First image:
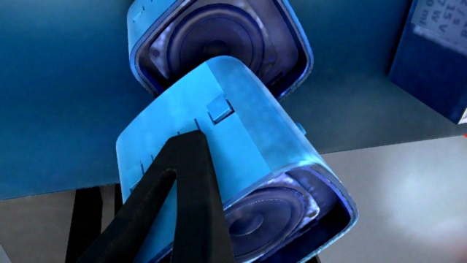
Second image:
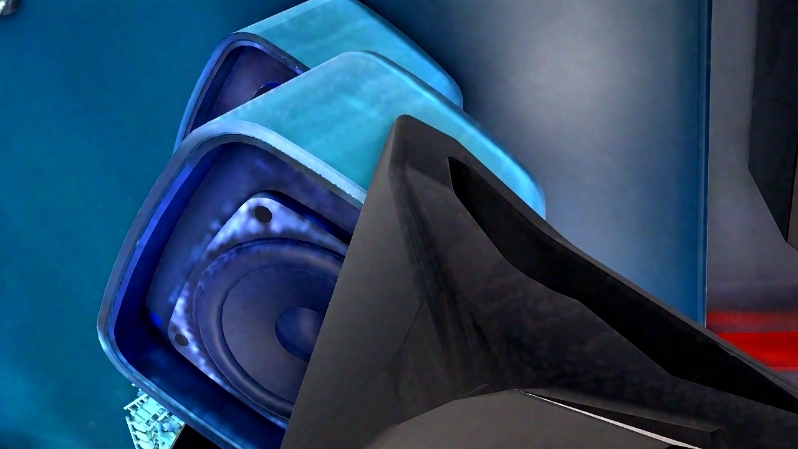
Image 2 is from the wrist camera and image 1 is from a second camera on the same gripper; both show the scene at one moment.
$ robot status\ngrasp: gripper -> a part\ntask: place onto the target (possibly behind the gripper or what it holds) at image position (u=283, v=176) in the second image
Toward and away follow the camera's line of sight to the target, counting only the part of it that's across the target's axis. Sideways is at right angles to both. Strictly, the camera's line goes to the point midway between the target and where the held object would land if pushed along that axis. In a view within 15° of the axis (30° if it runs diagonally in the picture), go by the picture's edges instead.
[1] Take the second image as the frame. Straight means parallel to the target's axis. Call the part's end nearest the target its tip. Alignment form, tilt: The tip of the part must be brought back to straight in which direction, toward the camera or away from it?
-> The tip must be brought back 7° toward the camera.

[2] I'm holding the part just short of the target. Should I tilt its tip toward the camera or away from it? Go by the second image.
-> Toward the camera.

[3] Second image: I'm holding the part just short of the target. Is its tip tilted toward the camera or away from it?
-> Away from the camera.

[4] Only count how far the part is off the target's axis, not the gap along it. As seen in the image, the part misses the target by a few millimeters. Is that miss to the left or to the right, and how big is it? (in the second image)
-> To the right, 29 mm
